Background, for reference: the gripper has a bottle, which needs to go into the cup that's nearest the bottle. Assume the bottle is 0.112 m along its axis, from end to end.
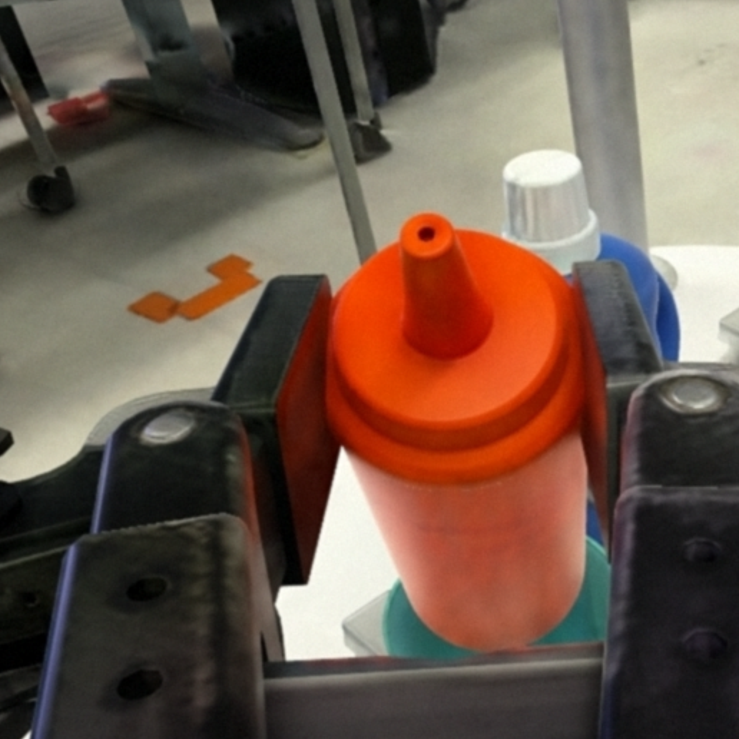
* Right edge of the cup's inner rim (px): [617, 578]
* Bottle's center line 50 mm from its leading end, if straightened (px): [450, 353]
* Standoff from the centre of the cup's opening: 11 mm

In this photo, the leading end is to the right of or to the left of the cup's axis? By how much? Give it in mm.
0 mm

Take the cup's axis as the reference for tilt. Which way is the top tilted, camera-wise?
Toward the camera.

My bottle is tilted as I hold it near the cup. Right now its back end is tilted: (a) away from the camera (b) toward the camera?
b
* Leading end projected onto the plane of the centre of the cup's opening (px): [502, 602]
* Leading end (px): [494, 563]
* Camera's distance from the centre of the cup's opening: 22.4 cm
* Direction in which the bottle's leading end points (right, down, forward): [-0.01, 0.44, 0.90]

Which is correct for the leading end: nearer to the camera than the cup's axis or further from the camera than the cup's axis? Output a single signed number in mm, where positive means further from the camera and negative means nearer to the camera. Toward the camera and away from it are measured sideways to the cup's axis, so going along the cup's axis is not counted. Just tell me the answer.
1
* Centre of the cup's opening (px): [503, 604]

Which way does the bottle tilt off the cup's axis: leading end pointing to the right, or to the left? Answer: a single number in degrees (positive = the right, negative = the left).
0
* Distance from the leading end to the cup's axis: 1 mm
